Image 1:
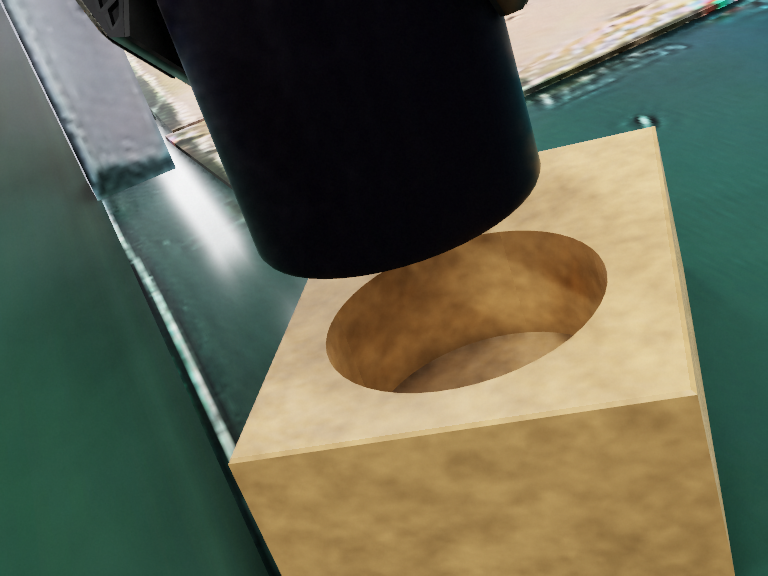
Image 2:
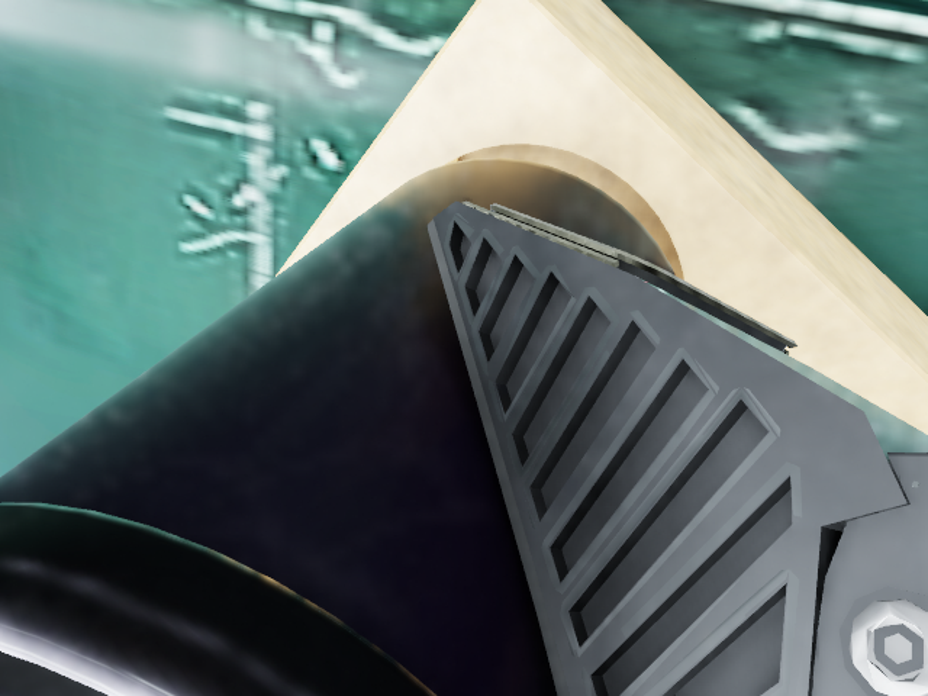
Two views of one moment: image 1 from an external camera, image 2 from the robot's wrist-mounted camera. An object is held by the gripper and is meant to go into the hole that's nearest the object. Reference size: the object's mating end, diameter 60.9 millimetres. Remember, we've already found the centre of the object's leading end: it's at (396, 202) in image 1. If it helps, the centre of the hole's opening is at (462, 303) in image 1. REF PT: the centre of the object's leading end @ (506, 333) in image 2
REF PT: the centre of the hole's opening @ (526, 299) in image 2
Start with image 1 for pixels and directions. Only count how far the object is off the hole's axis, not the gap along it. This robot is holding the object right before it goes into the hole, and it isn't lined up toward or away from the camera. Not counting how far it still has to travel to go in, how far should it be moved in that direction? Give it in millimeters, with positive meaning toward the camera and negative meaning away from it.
+1 mm

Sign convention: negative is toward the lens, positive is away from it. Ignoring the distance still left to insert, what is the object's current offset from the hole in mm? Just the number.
1

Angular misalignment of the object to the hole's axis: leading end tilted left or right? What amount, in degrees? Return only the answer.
1 degree left
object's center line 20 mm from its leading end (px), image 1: (368, 113)
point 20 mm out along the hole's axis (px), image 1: (437, 224)
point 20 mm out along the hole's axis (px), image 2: (498, 341)
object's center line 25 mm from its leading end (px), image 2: (459, 408)
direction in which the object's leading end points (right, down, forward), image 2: [0.32, -0.45, 0.84]
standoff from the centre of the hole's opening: 27 mm
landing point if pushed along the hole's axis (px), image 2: (543, 275)
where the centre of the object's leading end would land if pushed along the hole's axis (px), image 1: (433, 311)
